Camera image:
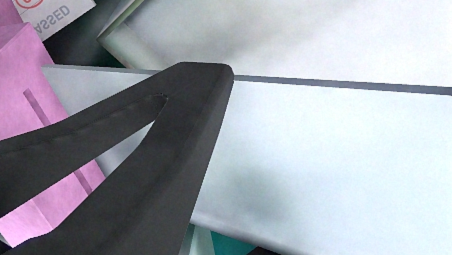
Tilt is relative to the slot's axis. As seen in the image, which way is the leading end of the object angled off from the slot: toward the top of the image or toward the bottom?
top

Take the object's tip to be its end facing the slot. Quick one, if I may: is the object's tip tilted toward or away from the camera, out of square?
Away

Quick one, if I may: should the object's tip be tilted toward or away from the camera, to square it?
Toward

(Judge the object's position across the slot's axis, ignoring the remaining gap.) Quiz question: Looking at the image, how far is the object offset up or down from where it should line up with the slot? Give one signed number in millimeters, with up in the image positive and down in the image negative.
+8.1 mm
